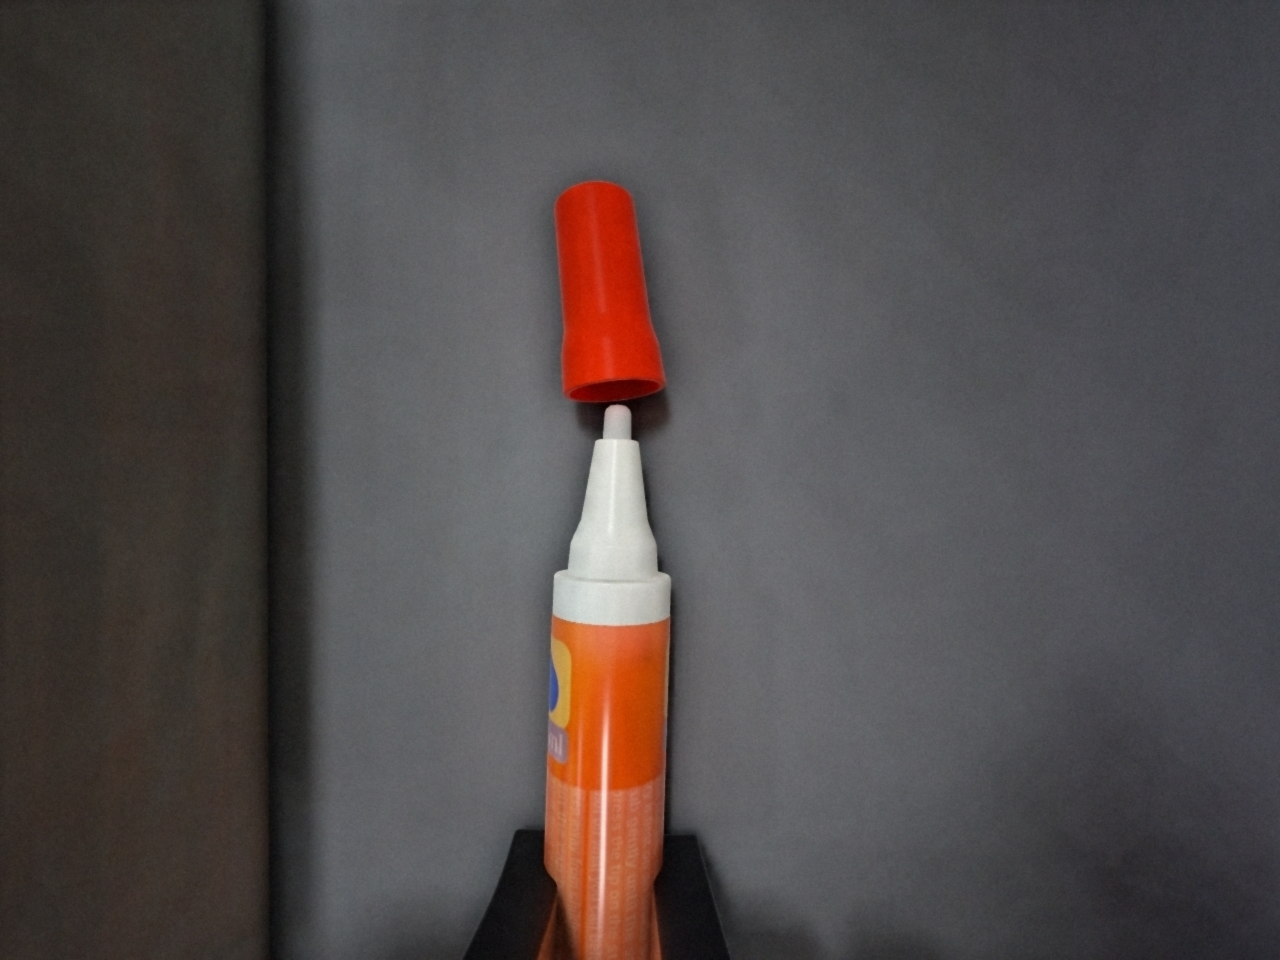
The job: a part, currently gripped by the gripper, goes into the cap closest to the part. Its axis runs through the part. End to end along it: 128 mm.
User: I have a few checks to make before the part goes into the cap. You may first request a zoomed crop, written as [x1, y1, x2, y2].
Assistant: [440, 300, 750, 610]
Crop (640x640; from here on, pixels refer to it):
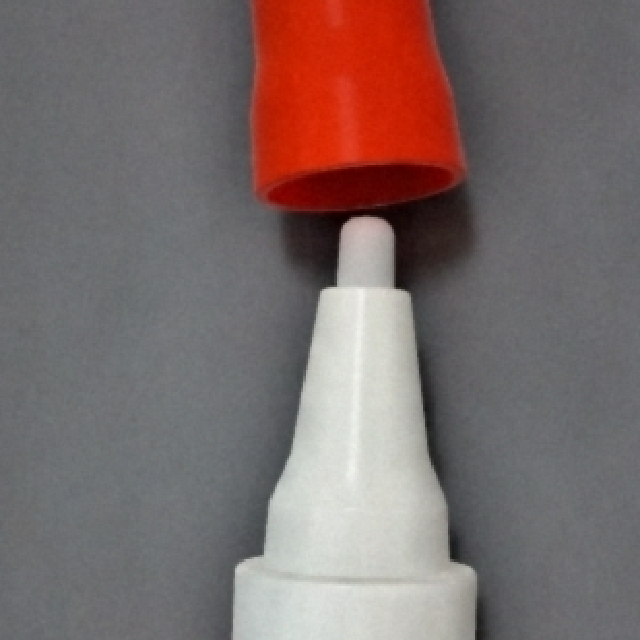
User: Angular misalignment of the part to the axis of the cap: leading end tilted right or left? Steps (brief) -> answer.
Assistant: Leading end at (367, 218)
20 mm back along its center line: (358, 514)
If it were straight, that would be at (401, 512)
The difference has a component of 42.6 px left
At about 14.94 px/mm, that's 42.6 / 14.94 = 2.9 mm
Its tail end leans asin(2.9 / 20) = 8° that way, so its leading end points right
=> Right
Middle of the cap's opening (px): (361, 187)
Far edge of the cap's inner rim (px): (363, 206)
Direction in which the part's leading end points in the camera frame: [0.03, -1.00, 0.05]
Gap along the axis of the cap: 2.2 mm
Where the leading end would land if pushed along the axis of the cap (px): (364, 186)
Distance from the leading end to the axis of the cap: 0.3 mm
